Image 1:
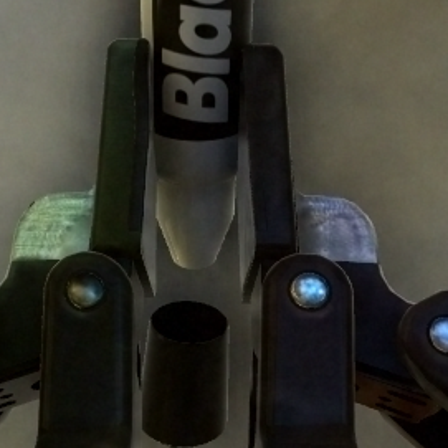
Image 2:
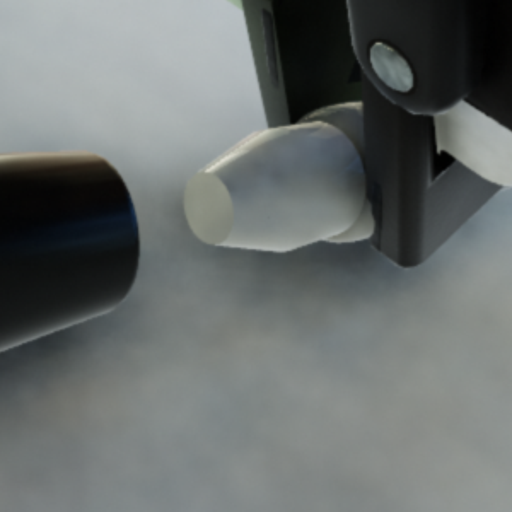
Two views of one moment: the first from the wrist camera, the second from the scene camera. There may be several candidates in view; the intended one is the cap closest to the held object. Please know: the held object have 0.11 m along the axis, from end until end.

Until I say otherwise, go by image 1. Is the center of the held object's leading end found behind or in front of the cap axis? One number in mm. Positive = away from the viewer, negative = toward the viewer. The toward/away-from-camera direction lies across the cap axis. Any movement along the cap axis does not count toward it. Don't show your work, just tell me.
-0.4

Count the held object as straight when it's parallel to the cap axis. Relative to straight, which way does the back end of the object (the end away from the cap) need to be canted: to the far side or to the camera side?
Far side

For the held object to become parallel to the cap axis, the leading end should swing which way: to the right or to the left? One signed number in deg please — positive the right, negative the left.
-3
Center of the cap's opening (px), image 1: (189, 321)
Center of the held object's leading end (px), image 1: (194, 257)
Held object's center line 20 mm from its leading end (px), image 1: (195, 161)
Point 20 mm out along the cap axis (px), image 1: (195, 230)
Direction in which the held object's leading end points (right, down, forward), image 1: [-0.02, 0.87, 0.49]
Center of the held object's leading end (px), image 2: (207, 208)
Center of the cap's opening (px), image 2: (93, 231)
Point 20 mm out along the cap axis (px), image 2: (243, 205)
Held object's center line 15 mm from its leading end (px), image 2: (299, 183)
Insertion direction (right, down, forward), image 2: [-0.57, 0.23, -0.79]
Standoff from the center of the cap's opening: 14.5 mm
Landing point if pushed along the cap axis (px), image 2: (94, 228)
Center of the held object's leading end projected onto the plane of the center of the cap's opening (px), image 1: (189, 322)

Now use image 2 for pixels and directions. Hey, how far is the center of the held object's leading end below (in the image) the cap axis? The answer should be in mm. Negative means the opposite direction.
-0.3
